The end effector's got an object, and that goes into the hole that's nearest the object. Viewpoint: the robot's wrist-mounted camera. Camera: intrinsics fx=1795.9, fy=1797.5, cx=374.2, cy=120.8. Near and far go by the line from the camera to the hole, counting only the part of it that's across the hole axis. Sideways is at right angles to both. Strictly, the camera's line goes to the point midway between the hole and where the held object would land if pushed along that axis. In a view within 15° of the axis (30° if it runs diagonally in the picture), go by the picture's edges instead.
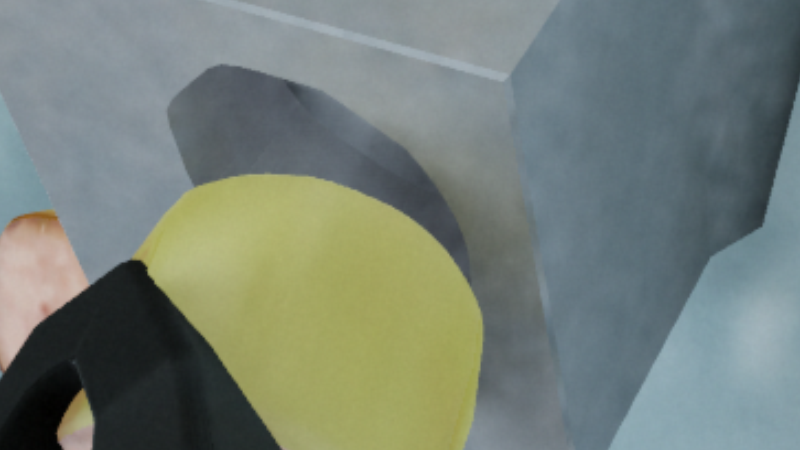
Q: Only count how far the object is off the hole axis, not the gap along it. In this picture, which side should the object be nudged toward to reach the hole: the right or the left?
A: It should be nudged toward the left.

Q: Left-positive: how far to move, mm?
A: 5 mm

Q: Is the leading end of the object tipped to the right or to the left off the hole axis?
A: Left

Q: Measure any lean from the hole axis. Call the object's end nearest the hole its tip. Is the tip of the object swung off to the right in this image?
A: No.

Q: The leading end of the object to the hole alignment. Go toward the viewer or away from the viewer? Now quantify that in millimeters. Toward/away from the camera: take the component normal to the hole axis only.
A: Away, 6 mm

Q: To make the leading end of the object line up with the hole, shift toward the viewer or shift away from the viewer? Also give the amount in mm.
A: Away, 6 mm

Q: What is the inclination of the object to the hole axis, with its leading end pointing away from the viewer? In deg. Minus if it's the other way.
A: 9
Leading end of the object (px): (324, 271)
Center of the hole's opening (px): (320, 200)
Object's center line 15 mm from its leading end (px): (283, 387)
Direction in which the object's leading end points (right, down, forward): [0.26, -0.72, 0.65]
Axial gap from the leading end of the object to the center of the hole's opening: 10 mm
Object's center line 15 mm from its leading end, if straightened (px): (249, 379)
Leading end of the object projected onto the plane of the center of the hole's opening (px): (372, 200)
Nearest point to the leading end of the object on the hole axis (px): (271, 268)
